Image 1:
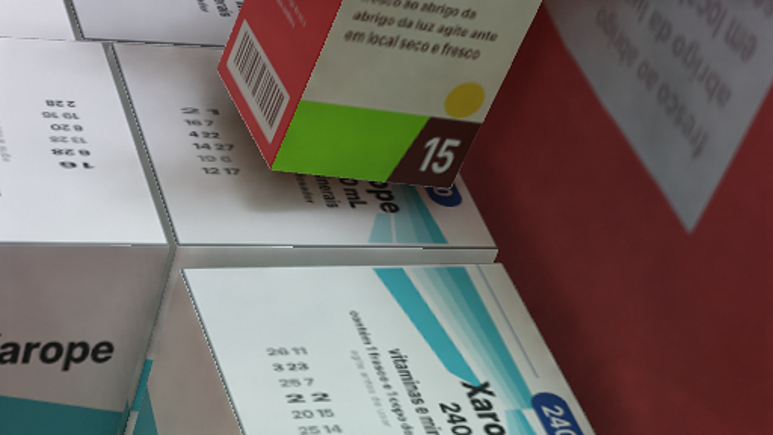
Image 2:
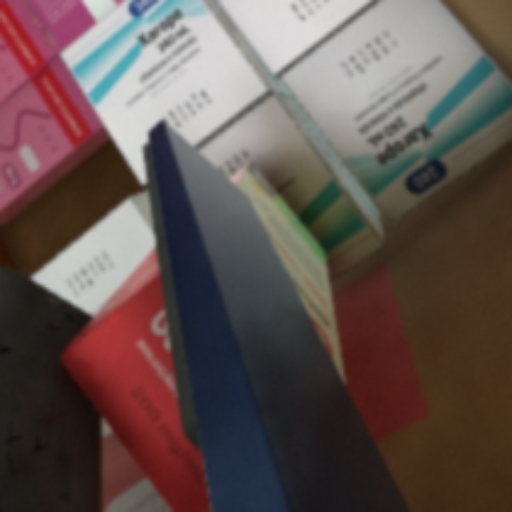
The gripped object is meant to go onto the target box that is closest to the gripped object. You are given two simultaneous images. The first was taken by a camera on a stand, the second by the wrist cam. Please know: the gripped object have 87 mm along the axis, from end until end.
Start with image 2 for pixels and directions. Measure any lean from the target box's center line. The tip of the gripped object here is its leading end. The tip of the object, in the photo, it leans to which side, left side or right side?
left
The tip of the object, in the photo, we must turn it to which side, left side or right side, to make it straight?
right
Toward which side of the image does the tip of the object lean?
Left
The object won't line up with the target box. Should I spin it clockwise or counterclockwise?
Spin it 3° clockwise.
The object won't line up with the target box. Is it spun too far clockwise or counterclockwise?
It's spun 3° too far counterclockwise.
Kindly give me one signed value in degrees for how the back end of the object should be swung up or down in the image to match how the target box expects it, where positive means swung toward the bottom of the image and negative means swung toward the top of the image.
-4°
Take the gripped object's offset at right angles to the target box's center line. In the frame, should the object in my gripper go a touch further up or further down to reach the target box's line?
up
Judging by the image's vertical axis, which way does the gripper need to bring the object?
Up
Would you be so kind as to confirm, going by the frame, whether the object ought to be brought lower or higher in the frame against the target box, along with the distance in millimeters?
Higher, 5.4 mm
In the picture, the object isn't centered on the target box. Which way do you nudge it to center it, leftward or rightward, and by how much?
Rightward, 1.4 mm
